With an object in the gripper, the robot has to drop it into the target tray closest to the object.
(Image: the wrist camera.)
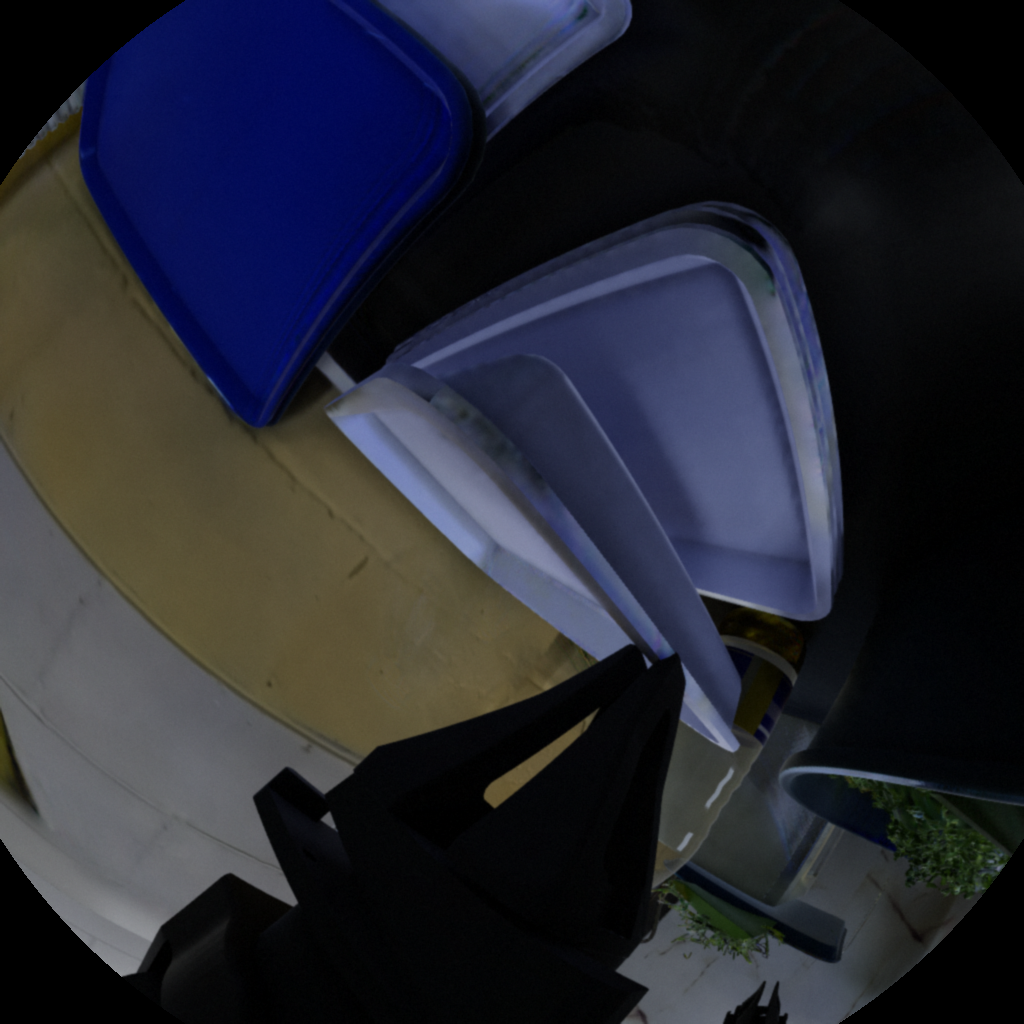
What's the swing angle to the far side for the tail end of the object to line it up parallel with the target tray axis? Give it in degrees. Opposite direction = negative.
-8

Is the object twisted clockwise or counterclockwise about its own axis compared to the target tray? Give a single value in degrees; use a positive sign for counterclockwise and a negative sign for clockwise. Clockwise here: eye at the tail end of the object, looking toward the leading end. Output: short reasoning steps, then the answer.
Across its leading end, its midline runs from x=403, y=385 to x=587, y=594
Matched to the target tray, that would run from x=404, y=385 to x=585, y=593
So it's rolled about 1° counterclockwise
Final answer: 1

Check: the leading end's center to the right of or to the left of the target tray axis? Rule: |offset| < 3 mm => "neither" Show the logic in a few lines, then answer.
Leading end at x=510, y=507, target tray at x=570, y=473
Gap along the axis ≈ 41.0 mm
Pushed straight in, it lands at x=550, y=459
Its miss has a component of 24.2 px left
Scale that way ≈ 1.62 px/mm
Offset = 24.2 / 1.62 = 14.9 mm
Final answer: Left

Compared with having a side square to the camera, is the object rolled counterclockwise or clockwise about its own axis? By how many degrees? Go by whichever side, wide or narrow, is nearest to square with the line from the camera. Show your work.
Across its leading end, its midline runs from x=403, y=385 to x=587, y=594
Square to the camera, that would run from x=398, y=404 to x=622, y=610
So it's rolled about 29° clockwise
Final answer: Clockwise, 29 deg
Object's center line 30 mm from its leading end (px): x=476, y=545
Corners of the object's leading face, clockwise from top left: x=365, y=398, x=550, y=345, x=745, y=685, x=502, y=543
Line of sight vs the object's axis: 79 deg
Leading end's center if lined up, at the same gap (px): x=531, y=522
